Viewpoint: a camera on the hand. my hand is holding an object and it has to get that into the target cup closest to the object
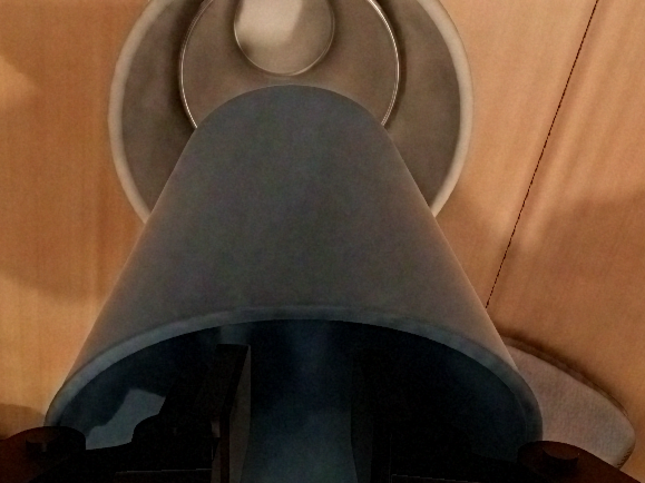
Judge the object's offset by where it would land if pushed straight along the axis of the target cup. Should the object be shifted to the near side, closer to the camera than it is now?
Yes

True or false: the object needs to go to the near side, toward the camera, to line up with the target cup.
True

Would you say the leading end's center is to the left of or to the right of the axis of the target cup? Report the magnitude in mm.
Left, 1 mm

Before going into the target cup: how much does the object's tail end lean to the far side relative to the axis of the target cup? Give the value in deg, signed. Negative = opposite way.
14

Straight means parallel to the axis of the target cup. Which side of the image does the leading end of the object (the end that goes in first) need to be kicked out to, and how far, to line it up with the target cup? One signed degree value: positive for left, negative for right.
2°
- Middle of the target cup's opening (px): (292, 137)
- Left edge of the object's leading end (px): (186, 175)
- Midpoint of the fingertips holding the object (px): (300, 401)
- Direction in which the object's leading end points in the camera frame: [-0.01, -0.72, 0.69]
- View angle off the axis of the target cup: 23 degrees
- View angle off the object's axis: 39 degrees
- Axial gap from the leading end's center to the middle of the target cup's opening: 9 mm
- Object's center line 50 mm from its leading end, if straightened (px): (296, 285)
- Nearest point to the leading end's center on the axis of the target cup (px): (293, 152)
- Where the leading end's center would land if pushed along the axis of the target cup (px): (289, 156)
